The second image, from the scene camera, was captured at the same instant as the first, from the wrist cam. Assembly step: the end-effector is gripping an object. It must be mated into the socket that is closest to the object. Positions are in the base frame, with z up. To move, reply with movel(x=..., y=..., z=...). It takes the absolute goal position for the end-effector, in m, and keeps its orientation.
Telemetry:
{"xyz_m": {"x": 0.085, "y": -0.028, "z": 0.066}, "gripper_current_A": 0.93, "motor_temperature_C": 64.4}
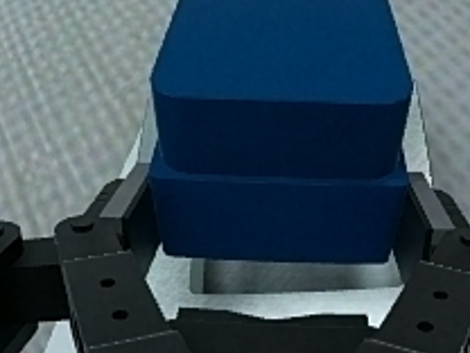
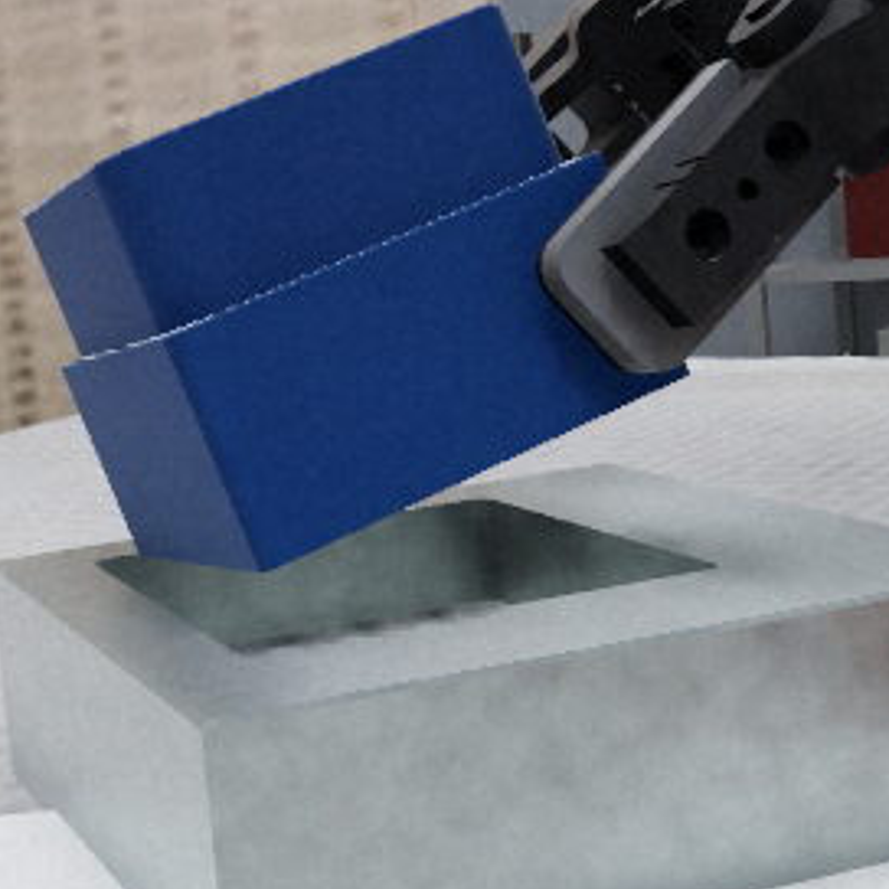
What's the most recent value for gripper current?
0.93 A

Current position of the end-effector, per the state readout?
{"x": 0.085, "y": -0.028, "z": 0.066}

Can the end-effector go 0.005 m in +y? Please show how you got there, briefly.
Now at {"x": 0.085, "y": -0.028, "z": 0.066}
Move by {"x": 0.000, "y": 0.005, "z": 0.000}
x: 0.085 + 0.000 = 0.085
y: -0.028 + 0.005 = -0.023
z: 0.066 + 0.000 = 0.066
Final answer: movel(x=0.085, y=-0.023, z=0.066)
